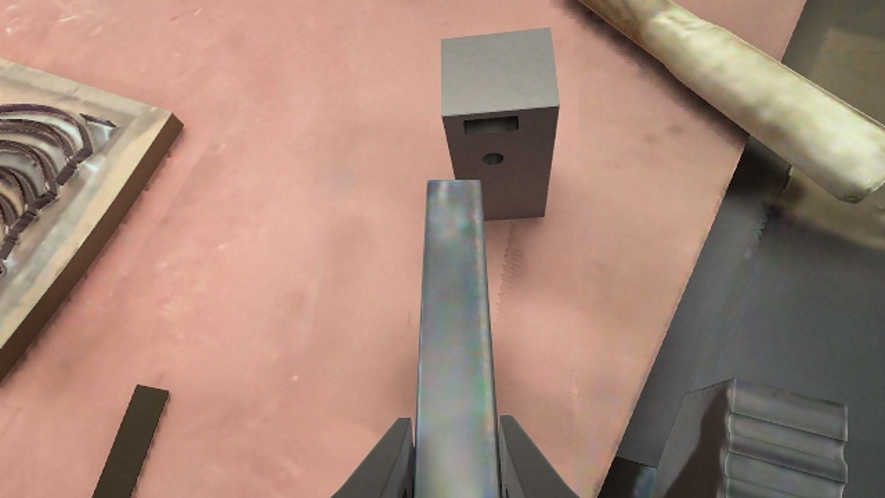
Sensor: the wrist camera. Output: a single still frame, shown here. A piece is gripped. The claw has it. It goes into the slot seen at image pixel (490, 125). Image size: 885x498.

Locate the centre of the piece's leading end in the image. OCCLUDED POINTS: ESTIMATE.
[453, 186]
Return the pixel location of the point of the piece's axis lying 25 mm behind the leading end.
[454, 236]
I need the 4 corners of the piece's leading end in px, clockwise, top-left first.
[426, 178], [481, 178], [480, 195], [427, 195]
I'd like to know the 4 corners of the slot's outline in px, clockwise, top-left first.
[462, 120], [518, 115], [518, 130], [464, 135]
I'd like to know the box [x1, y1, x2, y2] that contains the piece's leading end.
[426, 178, 481, 195]
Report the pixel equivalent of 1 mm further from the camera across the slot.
1.6
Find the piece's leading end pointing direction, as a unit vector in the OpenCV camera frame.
[0.01, -0.74, 0.68]
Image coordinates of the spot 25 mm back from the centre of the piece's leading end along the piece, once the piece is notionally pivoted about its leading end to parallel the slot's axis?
[455, 250]
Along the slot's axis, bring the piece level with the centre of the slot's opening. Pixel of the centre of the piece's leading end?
[453, 133]
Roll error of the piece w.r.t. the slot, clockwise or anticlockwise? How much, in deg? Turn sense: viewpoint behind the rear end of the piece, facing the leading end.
7° clockwise
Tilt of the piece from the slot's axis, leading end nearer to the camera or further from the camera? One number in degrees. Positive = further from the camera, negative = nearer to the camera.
20
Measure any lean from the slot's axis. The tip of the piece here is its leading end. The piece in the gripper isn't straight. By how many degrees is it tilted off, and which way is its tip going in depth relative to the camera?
20°, tip away from the camera
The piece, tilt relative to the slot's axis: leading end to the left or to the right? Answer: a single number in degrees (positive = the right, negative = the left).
-1
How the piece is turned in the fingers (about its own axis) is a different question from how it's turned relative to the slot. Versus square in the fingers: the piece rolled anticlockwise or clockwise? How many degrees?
2° clockwise
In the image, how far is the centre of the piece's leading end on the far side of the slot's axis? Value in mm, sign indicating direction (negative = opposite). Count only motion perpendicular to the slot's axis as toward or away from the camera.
3.8
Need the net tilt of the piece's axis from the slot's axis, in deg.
20
